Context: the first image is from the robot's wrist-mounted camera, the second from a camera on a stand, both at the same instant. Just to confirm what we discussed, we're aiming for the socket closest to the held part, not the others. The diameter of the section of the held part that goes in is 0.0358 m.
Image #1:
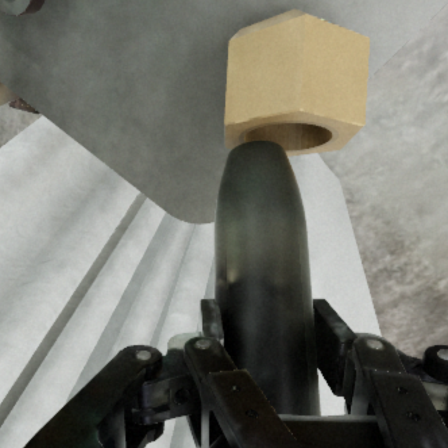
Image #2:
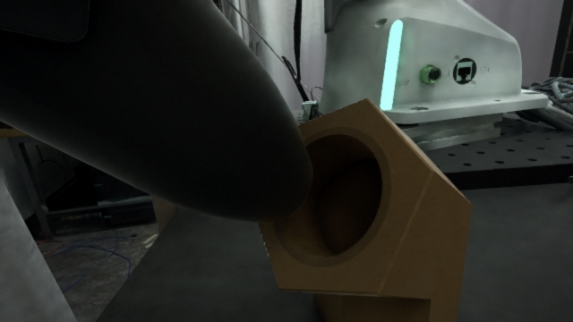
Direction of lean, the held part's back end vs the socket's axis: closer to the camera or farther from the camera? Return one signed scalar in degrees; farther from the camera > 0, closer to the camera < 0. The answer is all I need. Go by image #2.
-5
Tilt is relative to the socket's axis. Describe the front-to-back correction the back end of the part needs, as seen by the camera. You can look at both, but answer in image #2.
Leaning away from the camera
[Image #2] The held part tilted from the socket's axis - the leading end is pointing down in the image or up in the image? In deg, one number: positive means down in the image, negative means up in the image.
12
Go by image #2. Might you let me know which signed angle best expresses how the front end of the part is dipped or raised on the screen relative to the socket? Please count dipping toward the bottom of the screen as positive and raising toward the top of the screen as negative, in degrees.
+12°
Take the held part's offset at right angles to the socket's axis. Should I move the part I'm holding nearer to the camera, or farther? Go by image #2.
I should move it nearer.
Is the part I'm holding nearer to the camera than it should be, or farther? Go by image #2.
It's farther than it should be.
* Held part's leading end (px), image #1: (255, 152)
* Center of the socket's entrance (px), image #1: (286, 138)
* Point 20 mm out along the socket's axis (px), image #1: (284, 184)
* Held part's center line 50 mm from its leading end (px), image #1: (260, 262)
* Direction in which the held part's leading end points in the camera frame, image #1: [0.00, -0.98, 0.21]
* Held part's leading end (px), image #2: (278, 186)
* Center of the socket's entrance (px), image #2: (322, 192)
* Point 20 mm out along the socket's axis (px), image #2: (275, 171)
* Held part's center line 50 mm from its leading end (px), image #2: (144, 76)
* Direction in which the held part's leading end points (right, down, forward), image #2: [0.51, 0.49, 0.71]
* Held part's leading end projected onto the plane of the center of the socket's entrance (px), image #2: (289, 190)
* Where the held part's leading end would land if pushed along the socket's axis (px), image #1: (256, 141)
